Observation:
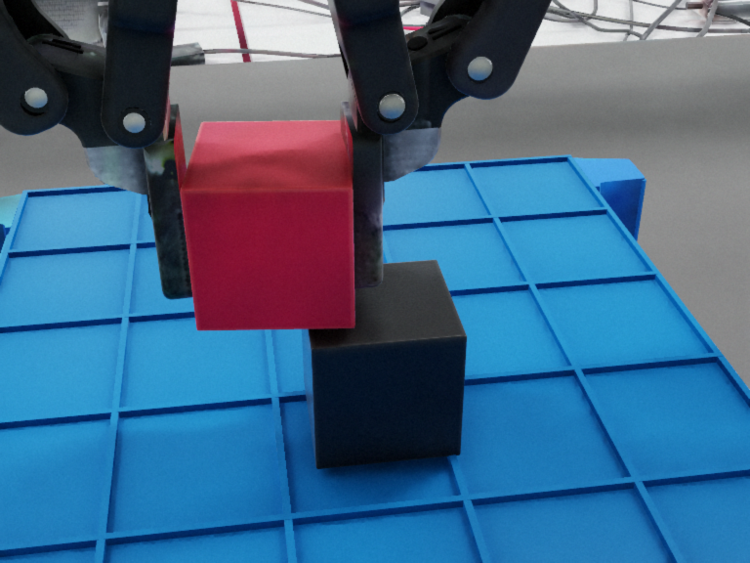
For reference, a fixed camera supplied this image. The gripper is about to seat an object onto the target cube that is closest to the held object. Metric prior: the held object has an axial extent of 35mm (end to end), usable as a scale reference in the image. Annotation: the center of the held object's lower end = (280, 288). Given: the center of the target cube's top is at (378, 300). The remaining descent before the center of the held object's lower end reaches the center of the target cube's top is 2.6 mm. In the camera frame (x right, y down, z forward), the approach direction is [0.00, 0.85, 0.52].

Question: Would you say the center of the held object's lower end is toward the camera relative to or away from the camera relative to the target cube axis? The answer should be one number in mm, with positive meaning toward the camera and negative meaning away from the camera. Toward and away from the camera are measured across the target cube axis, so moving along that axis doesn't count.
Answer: -2.6
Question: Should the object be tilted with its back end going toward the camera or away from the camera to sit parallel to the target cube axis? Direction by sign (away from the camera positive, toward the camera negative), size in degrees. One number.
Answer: 1
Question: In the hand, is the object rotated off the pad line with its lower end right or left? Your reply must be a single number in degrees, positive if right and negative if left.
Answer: 0
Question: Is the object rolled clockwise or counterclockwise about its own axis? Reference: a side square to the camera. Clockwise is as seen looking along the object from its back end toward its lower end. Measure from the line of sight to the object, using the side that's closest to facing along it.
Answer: clockwise
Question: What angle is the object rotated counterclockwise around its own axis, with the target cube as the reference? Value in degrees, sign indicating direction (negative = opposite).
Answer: -7
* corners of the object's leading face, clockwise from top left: (214, 251), (354, 249), (355, 329), (196, 332)
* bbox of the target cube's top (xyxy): [297, 258, 468, 349]
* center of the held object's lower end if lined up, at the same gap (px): (378, 291)
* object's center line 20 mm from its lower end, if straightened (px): (275, 212)
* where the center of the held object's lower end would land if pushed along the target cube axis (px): (280, 297)
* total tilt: 1°
